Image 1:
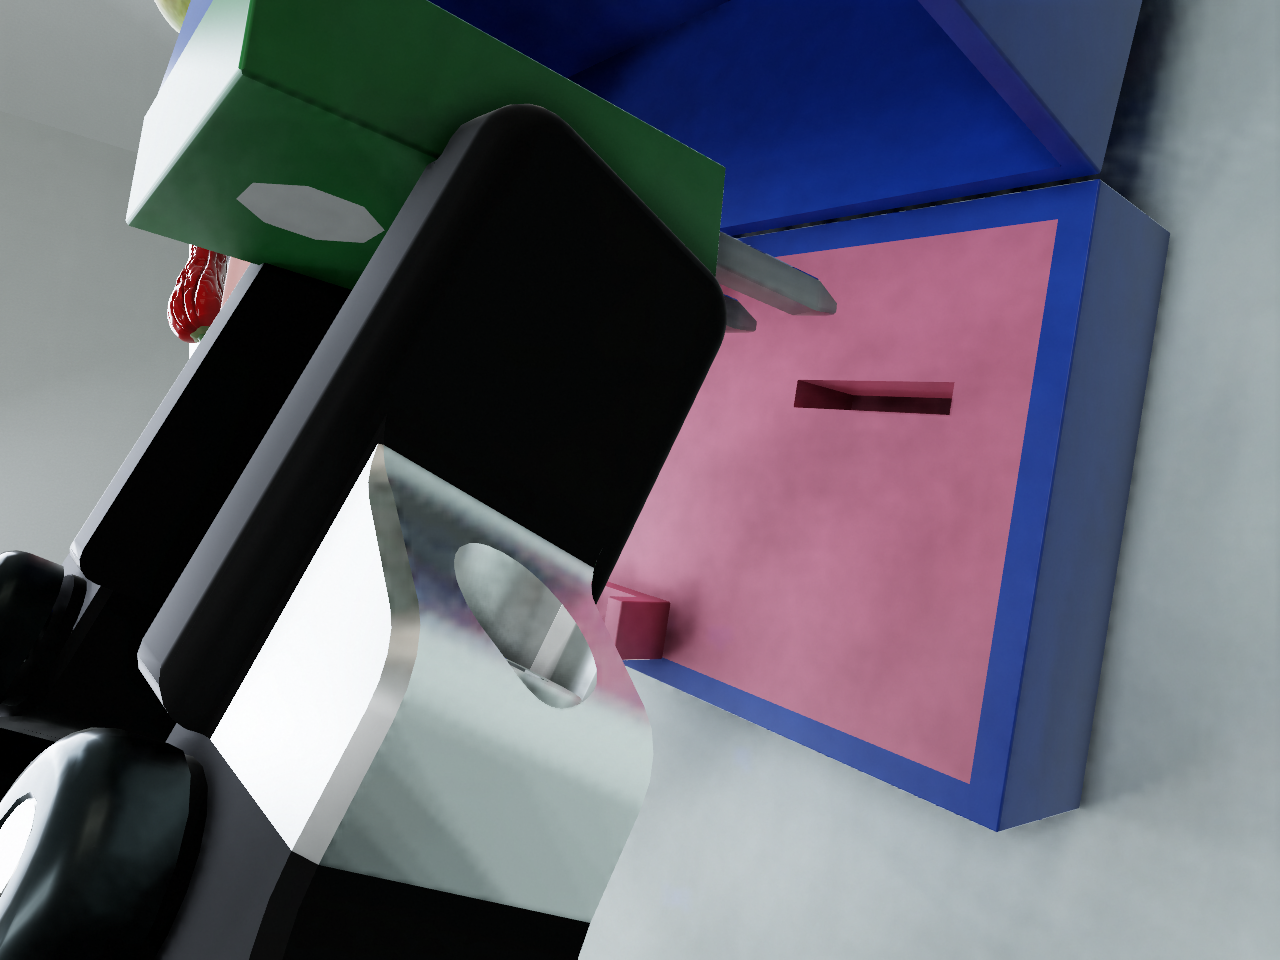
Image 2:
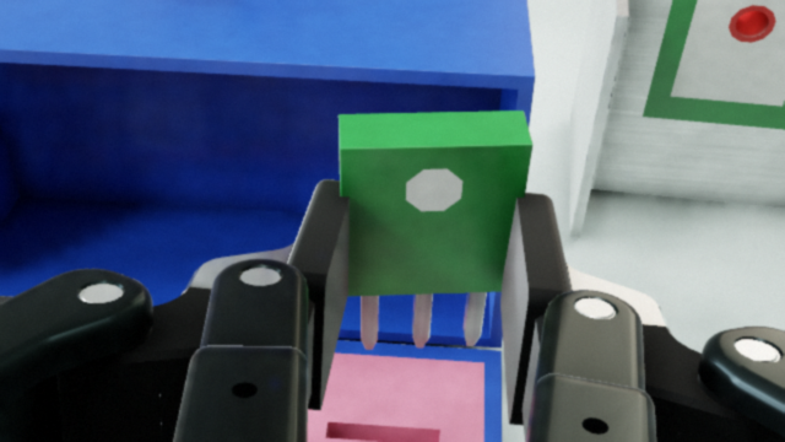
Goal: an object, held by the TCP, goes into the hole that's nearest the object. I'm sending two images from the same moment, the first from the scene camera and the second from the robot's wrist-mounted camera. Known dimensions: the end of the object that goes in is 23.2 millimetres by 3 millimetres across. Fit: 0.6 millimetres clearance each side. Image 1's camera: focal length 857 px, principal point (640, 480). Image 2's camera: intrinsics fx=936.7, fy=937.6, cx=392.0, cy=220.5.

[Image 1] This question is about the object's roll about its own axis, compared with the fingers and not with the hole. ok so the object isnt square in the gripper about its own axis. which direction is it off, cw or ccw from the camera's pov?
ccw
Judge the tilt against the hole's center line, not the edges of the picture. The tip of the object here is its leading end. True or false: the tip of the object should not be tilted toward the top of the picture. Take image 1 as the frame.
False
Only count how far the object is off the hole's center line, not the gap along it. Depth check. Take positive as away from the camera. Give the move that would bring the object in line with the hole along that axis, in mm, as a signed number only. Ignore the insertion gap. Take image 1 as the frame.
+6
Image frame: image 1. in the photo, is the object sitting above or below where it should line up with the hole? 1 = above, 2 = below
1
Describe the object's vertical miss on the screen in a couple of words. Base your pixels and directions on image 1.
Too far up
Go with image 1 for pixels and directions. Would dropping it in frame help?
Yes
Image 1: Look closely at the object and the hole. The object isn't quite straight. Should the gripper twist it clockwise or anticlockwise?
clockwise
